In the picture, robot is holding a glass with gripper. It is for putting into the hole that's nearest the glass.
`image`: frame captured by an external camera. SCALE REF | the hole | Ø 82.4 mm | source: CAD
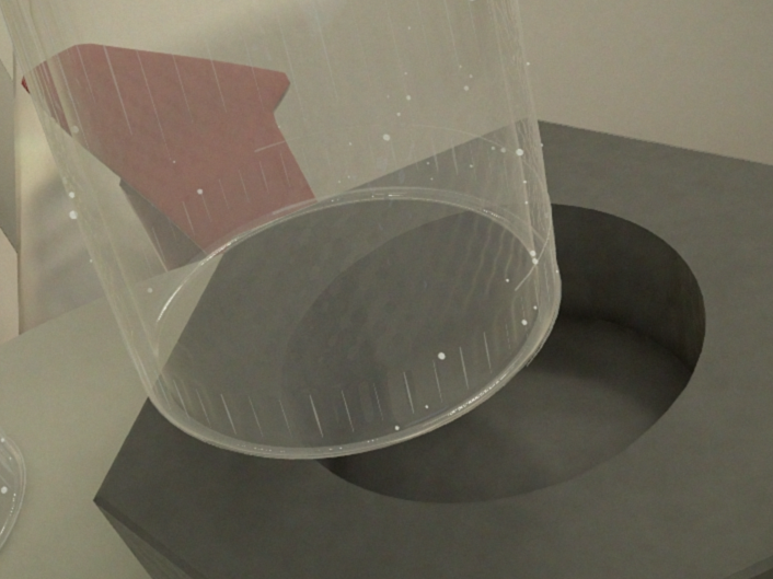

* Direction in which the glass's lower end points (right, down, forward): [0.16, 0.77, 0.61]
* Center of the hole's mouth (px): (482, 329)
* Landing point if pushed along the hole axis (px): (363, 344)
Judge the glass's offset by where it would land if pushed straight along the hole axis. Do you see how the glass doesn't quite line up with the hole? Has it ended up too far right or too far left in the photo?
It's ended up too far left.
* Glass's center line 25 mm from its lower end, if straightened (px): (306, 199)
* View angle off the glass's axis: 53.7°
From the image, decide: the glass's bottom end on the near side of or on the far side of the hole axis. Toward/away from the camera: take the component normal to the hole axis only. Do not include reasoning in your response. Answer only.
Far side
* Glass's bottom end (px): (348, 304)
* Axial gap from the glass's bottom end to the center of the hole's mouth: 11 mm
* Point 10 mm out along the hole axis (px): (471, 291)
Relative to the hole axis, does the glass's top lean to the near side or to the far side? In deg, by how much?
0.8° to the far side
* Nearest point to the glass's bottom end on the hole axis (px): (471, 288)
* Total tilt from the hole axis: 5.7°
